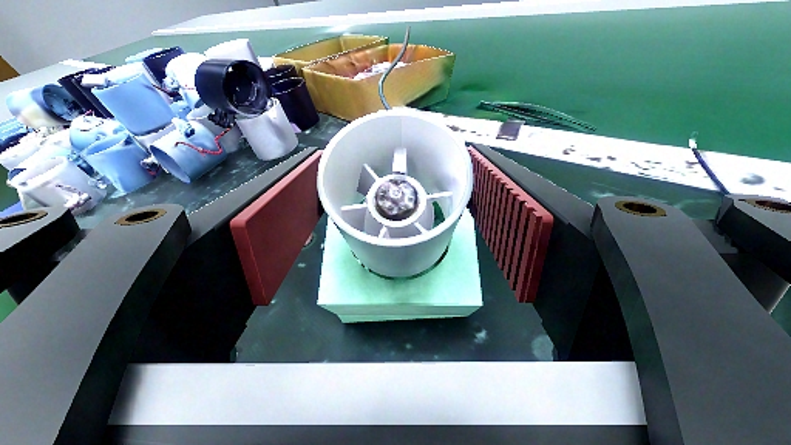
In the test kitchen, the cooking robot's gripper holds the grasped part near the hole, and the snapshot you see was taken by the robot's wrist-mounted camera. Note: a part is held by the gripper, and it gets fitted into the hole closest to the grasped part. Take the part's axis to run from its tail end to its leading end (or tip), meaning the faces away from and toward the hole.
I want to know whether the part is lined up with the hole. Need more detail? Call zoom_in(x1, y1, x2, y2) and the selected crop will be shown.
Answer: zoom_in(310, 80, 520, 290)
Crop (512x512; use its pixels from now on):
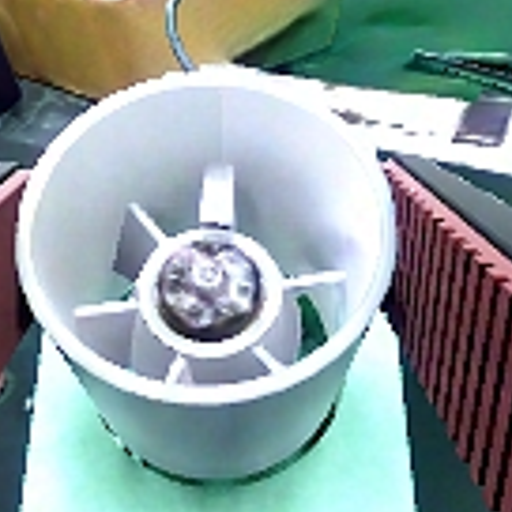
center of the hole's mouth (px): x=217, y=361
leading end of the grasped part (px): x=213, y=354
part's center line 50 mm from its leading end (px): x=206, y=238
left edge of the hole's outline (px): x=91, y=376
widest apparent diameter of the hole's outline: 254 px
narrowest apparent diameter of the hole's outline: 233 px
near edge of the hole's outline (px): x=232, y=487
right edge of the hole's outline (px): x=343, y=347
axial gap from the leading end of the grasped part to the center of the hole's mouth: 3.5 mm
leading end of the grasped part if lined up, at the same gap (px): x=216, y=355
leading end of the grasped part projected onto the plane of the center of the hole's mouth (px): x=214, y=360
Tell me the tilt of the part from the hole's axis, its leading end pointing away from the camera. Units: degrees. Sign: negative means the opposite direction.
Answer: 3
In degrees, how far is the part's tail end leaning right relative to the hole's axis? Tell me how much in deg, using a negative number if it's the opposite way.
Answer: 1
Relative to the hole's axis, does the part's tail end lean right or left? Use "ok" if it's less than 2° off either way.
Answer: ok
